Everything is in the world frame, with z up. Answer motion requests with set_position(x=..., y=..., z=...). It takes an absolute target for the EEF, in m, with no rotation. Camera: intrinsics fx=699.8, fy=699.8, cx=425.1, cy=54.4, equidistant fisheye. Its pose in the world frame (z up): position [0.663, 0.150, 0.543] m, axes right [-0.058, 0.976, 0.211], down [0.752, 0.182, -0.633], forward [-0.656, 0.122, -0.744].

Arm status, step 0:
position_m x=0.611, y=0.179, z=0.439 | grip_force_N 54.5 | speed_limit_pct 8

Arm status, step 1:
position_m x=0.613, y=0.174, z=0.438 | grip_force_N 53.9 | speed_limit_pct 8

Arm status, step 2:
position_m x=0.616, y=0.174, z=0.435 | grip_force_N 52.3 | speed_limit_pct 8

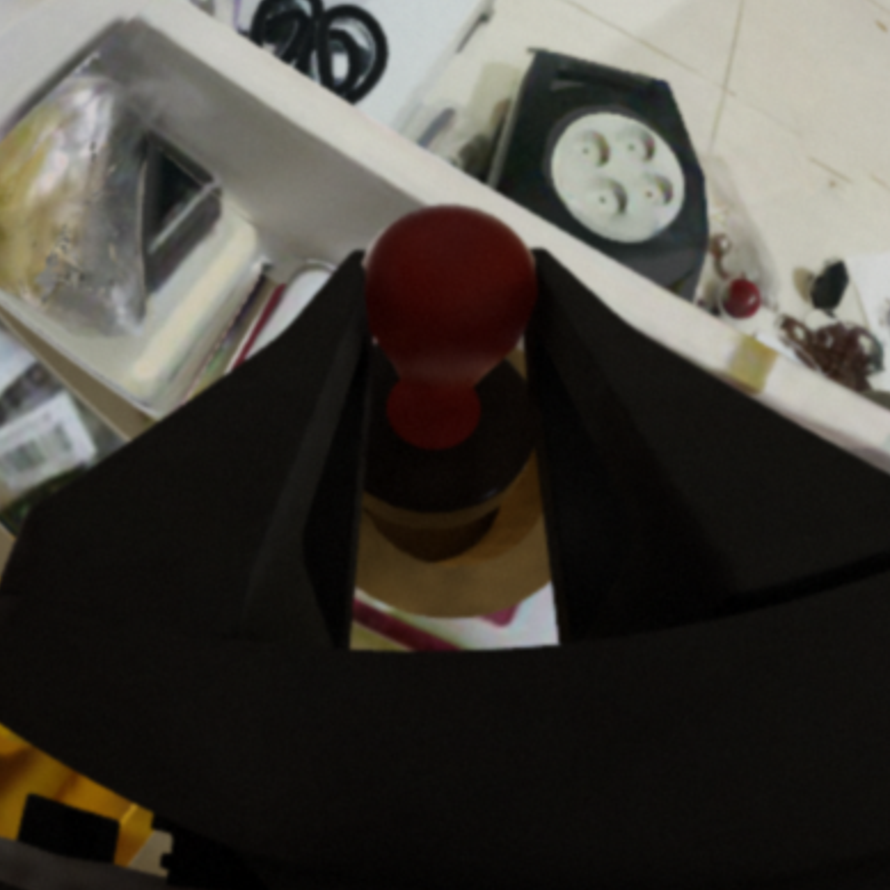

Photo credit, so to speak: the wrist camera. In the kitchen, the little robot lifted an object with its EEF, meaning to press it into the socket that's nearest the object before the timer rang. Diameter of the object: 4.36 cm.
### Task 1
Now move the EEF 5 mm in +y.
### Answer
set_position(x=0.616, y=0.179, z=0.435)

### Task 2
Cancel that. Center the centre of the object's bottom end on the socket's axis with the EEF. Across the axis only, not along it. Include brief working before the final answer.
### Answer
Now at x=0.616, y=0.174, z=0.435
Move by x=0.006, y=0.009, z=0.000
x: 0.616 + 0.006 = 0.622
y: 0.174 + 0.009 = 0.183
z: 0.435 + 0.000 = 0.435
=> set_position(x=0.622, y=0.183, z=0.435)

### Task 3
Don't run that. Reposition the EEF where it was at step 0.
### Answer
set_position(x=0.611, y=0.179, z=0.439)

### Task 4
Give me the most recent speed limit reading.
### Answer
8%
